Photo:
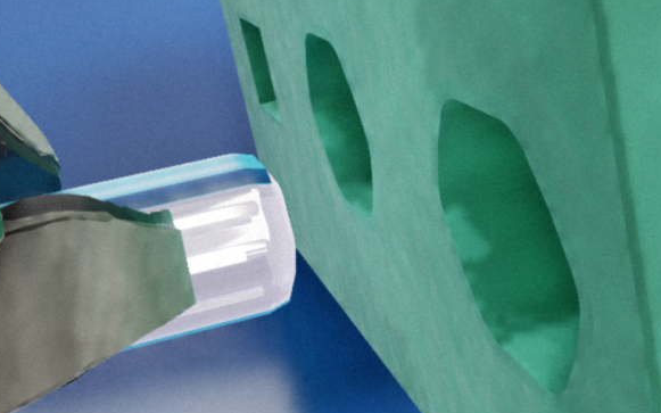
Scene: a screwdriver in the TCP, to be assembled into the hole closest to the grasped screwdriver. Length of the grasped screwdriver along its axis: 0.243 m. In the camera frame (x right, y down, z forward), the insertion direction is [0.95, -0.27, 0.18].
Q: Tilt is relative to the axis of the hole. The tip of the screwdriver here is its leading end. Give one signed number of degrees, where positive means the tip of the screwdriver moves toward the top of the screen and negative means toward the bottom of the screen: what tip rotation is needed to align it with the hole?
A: 4
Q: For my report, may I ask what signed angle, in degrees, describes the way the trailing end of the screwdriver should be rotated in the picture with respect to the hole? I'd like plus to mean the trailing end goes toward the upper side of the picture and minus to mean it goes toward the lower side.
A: -4°
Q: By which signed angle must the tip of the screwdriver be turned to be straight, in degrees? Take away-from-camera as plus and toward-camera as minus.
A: -2°
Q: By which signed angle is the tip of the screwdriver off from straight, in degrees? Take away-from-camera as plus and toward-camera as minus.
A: +2°
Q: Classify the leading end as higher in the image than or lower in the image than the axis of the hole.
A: lower
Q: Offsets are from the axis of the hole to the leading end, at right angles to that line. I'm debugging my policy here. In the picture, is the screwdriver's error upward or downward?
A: Downward
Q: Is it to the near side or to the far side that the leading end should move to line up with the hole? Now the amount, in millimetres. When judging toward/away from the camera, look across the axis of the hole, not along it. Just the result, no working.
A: 0.9 mm to the far side
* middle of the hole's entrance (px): x=337, y=124
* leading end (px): x=283, y=224
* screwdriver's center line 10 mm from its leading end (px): x=215, y=240
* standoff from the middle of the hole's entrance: 12.2 mm
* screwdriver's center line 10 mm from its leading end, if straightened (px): x=216, y=244
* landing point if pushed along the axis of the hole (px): x=361, y=200
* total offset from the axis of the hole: 11.7 mm
